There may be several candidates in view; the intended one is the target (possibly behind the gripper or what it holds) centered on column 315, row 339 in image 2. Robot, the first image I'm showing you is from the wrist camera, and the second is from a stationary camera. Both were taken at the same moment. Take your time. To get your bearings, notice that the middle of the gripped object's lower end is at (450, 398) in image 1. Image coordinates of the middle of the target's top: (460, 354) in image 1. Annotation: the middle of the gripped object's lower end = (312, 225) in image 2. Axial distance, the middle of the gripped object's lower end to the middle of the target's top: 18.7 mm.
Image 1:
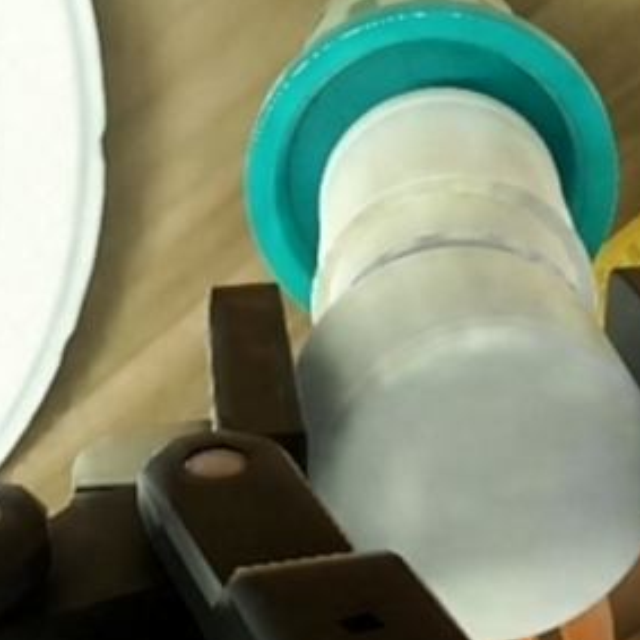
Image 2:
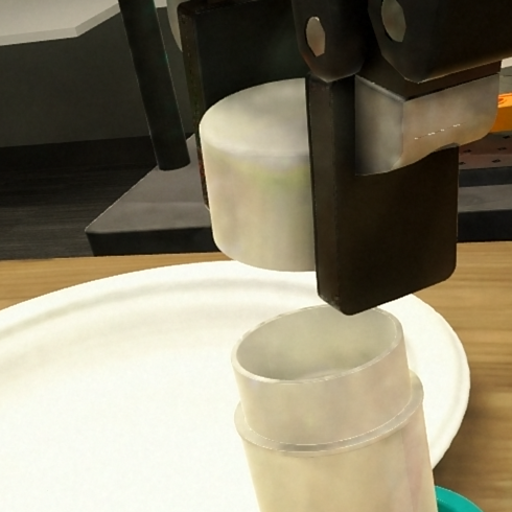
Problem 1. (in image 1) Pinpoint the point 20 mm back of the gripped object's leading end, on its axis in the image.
(493, 497)
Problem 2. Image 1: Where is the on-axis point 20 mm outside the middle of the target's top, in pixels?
(474, 443)
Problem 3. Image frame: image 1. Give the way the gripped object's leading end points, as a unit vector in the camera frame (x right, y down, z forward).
[-0.07, -0.35, 0.93]
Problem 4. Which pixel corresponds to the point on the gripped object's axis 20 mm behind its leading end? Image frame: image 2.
(302, 109)
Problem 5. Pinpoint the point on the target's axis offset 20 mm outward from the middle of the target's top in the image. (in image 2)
(295, 230)
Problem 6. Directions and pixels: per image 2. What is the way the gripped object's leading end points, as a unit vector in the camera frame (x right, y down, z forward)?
[0.09, 0.82, 0.57]
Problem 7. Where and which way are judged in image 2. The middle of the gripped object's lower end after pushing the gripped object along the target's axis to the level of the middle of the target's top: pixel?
(330, 326)
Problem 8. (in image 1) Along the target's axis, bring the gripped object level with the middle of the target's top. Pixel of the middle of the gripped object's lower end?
(439, 318)
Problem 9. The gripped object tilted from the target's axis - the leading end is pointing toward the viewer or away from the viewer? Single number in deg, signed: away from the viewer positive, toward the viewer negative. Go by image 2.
6
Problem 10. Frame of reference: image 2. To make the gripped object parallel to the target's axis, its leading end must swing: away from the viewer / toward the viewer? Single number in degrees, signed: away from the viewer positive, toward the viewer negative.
-6
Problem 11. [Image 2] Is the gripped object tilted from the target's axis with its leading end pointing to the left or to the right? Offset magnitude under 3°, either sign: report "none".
left
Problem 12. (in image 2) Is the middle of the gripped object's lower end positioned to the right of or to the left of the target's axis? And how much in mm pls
right, 2.9 mm
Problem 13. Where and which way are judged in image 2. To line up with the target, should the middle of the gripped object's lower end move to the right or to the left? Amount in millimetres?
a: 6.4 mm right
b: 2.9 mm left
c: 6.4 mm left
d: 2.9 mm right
b
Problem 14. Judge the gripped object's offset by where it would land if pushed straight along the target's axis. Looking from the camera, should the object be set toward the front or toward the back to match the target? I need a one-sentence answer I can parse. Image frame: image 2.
It should be set toward the front.
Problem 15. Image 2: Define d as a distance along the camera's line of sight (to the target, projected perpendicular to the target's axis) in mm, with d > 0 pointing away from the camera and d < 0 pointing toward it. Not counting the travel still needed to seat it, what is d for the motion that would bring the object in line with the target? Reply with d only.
-4.1
